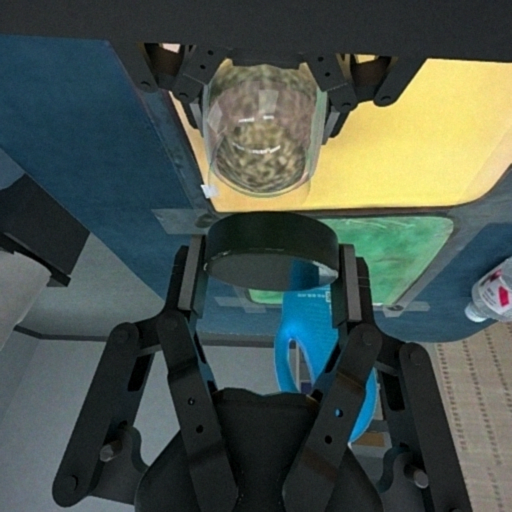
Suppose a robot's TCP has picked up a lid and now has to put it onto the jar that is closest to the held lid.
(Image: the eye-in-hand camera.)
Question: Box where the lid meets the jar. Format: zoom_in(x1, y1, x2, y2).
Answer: zoom_in(160, 130, 350, 320)
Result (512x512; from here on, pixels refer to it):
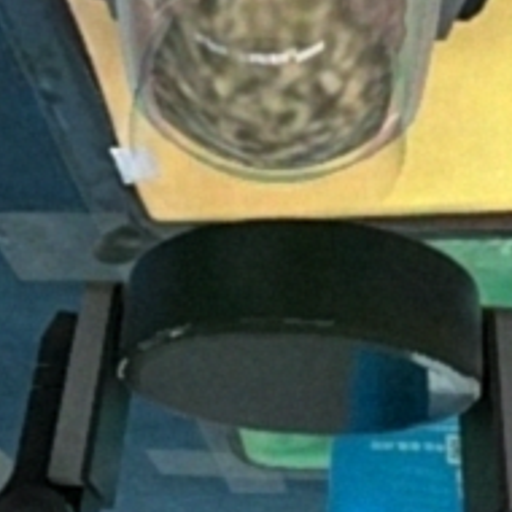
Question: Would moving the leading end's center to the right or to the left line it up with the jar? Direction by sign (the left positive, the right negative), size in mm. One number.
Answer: 9.3
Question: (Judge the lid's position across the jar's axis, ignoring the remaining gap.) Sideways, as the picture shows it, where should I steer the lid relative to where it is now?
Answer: Further left
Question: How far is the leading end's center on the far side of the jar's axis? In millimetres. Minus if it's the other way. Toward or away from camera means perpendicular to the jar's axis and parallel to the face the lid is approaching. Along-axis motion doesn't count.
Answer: -0.7
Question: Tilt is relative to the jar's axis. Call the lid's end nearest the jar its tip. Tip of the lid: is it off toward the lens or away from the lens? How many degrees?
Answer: Toward the lens, 11°
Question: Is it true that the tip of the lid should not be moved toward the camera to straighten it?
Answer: Yes
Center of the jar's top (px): (269, 119)
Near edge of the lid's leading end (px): (314, 215)
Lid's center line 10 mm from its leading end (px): (298, 351)
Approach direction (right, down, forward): [0.07, -0.85, 0.52]
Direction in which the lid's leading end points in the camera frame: [0.07, -0.93, 0.35]
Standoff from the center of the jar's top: 48.9 mm
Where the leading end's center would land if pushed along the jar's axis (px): (311, 120)
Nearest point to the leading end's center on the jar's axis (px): (251, 300)
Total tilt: 11°
